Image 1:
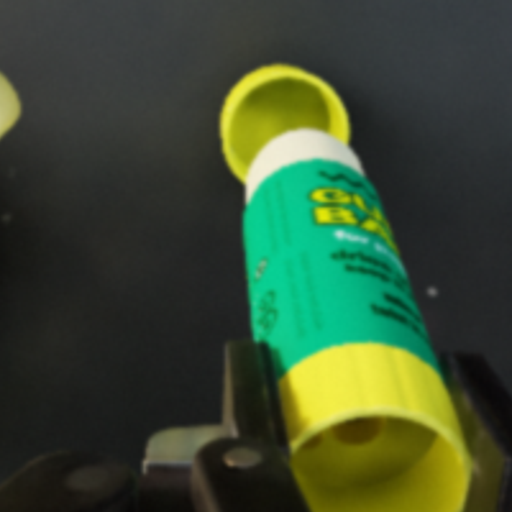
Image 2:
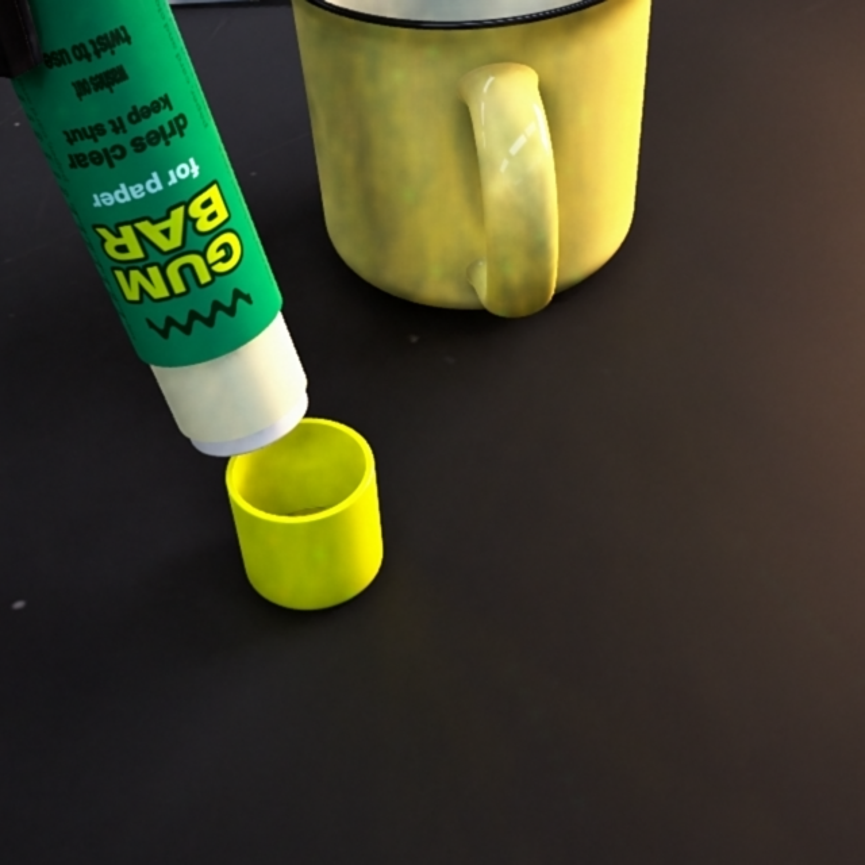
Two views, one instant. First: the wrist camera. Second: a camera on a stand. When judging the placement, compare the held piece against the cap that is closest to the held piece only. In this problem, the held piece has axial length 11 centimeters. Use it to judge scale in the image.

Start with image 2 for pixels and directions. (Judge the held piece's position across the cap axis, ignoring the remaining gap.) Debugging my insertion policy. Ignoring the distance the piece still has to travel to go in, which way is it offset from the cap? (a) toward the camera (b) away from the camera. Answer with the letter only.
b
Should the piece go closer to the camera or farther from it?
Closer
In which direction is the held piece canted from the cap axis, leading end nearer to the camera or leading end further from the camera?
Nearer
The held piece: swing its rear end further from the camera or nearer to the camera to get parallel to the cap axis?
Nearer
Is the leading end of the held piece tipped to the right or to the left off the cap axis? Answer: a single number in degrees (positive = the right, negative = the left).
+11
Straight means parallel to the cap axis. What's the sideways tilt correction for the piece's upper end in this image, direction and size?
Right, 11°
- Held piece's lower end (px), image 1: (302, 178)
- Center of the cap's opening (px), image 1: (285, 135)
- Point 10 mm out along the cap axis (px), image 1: (288, 140)
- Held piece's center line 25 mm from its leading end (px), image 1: (313, 226)
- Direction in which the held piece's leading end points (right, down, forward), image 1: [0.01, -0.53, 0.85]
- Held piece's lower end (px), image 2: (250, 420)
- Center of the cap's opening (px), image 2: (299, 468)
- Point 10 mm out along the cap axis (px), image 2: (294, 432)
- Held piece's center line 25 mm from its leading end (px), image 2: (206, 316)
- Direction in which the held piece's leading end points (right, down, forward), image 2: [0.27, 0.79, 0.55]
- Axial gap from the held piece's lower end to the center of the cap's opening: 11.8 mm
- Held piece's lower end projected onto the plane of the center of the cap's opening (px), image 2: (258, 462)
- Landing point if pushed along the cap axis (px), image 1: (298, 170)
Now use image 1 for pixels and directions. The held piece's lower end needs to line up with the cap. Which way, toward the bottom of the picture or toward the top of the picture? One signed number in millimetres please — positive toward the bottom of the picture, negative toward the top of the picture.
-8.5
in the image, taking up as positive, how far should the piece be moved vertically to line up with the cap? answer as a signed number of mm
+8.5 mm
